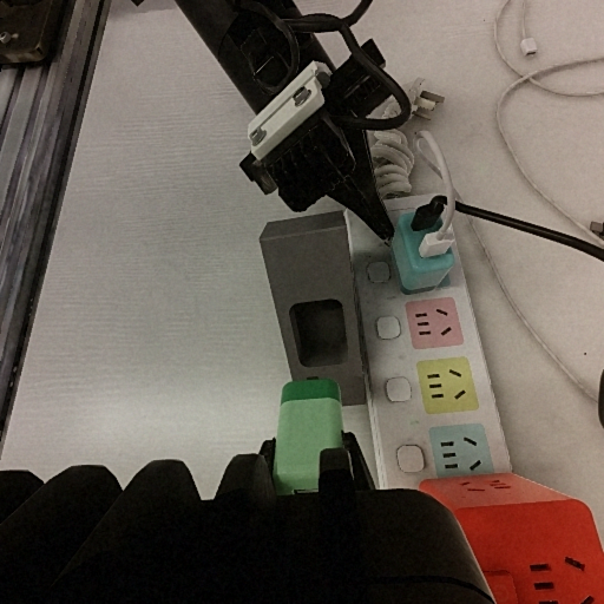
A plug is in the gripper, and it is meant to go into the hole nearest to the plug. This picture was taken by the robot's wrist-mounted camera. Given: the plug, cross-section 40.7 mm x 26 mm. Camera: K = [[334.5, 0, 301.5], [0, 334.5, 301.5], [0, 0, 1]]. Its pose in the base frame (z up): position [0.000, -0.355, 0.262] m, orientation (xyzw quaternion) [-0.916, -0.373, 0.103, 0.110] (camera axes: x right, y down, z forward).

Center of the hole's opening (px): (320, 335)
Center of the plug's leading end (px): (313, 387)
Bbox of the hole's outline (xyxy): [287, 297, 350, 368]
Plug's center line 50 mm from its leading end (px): (314, 478)
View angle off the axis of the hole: 33.5 degrees
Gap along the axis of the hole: 0.0292 m
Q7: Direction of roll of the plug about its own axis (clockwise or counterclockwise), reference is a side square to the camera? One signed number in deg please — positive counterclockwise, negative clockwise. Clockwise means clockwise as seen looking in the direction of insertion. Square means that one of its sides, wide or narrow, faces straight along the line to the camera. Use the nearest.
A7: 5.8
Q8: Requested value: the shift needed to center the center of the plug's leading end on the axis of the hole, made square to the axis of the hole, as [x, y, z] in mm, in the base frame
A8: [-3.6, 9.1, 8.5]
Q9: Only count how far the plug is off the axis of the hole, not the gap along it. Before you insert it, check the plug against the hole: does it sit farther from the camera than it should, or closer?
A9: Farther
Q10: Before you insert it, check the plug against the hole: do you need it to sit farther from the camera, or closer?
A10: Closer
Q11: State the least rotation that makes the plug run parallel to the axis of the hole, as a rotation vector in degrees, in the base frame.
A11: [0, -1, -1]
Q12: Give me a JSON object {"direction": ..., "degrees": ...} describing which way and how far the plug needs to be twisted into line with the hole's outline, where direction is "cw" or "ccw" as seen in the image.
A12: {"direction": "ccw", "degrees": 2.6}
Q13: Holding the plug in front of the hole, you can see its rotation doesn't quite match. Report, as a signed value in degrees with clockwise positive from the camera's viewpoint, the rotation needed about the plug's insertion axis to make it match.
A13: -2.6 degrees
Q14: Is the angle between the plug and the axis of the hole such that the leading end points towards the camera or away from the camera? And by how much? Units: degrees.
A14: Towards, 0.5 degrees
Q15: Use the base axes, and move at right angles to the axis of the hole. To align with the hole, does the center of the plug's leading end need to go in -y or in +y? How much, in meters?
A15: +y, 0.0091 m
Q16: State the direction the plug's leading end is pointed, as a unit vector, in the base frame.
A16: [-0.53, 0.46, -0.71]
